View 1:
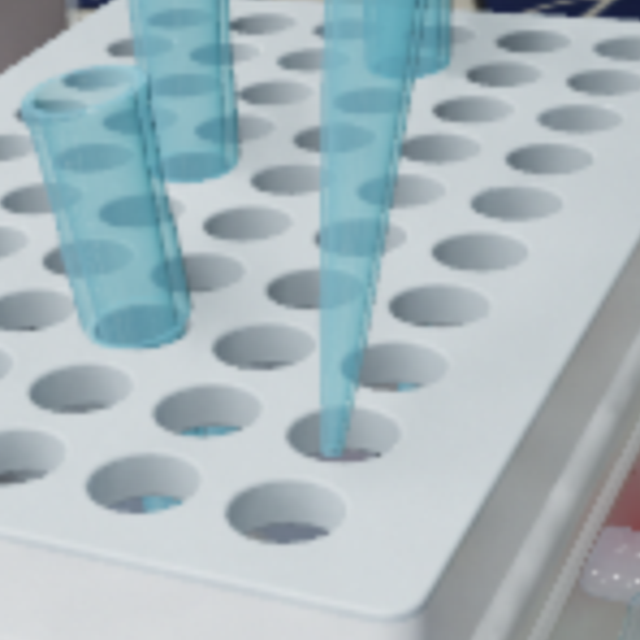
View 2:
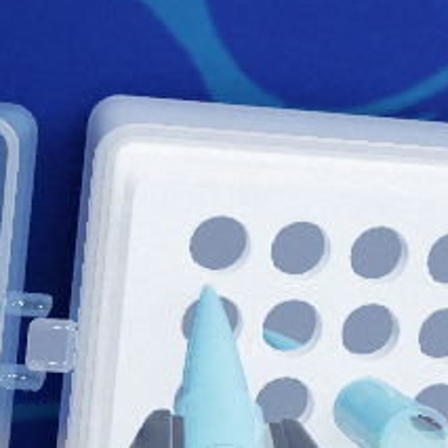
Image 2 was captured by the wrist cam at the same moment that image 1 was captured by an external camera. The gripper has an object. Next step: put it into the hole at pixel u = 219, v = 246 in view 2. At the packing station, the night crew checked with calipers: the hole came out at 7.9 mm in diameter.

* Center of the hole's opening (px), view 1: [286, 508]
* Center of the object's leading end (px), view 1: [332, 451]
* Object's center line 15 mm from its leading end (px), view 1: [351, 247]
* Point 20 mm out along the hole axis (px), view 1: [274, 226]
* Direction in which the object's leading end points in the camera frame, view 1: [-0.01, 0.83, 0.56]
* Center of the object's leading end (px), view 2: [208, 289]
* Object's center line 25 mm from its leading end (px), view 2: [211, 345]
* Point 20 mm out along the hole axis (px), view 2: [241, 282]
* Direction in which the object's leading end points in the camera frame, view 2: [-0.14, -0.12, 0.98]
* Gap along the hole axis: 1.6 mm
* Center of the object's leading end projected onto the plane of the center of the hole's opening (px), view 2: [206, 286]
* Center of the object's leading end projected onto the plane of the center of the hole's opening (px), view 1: [333, 471]
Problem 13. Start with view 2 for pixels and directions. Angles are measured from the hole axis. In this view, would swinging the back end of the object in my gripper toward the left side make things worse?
Yes
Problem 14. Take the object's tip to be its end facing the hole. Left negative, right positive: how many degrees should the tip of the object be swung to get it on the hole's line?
-6°
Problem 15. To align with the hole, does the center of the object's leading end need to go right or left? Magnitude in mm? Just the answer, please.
1.8 mm right
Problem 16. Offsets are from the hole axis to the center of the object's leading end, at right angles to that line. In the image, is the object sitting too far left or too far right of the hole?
Left
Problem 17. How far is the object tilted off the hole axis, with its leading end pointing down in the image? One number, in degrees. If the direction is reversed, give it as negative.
-1
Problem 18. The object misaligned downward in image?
Yes
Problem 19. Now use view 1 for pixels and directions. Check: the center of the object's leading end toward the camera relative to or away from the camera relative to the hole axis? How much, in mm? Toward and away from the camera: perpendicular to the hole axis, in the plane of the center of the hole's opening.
4.4 mm away
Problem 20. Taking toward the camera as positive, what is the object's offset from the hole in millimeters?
-4.4 mm
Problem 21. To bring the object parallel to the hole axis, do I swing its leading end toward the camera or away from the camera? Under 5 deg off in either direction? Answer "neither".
neither
